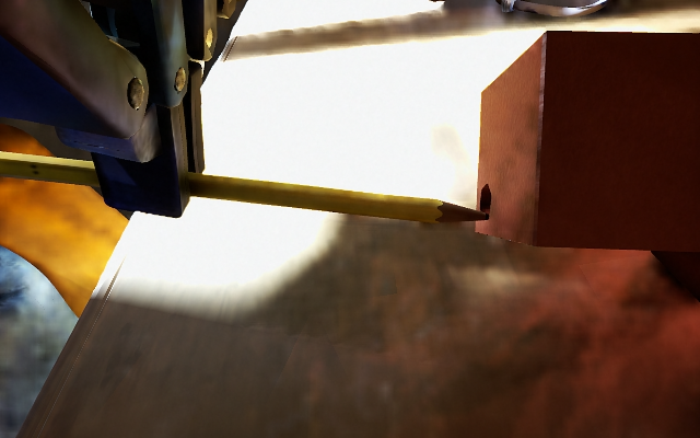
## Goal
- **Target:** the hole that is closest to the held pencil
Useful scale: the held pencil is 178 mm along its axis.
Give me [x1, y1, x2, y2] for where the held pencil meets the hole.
[370, 140, 530, 300]
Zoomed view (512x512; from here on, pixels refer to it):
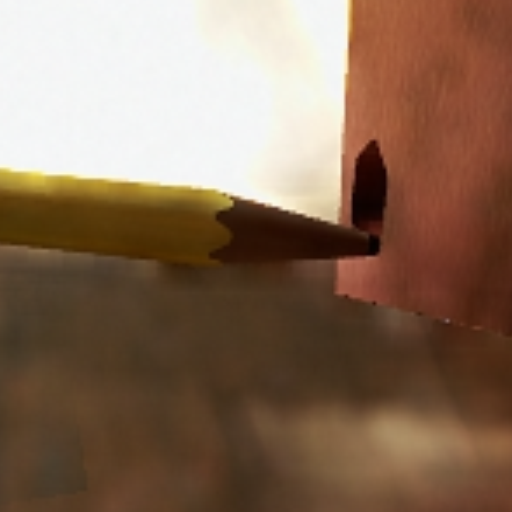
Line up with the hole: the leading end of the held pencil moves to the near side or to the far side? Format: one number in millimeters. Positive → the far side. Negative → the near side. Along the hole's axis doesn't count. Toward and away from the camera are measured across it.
8.6
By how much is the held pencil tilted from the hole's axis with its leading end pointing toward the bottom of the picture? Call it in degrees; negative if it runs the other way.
4.4
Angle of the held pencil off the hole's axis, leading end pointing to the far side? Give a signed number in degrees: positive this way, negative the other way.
2.4
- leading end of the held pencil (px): (381, 246)
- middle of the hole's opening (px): (368, 197)
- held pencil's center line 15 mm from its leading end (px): (226, 229)
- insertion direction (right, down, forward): [1.00, 0.03, -0.03]
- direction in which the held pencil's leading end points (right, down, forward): [0.99, 0.11, 0.02]
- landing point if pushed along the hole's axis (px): (393, 246)
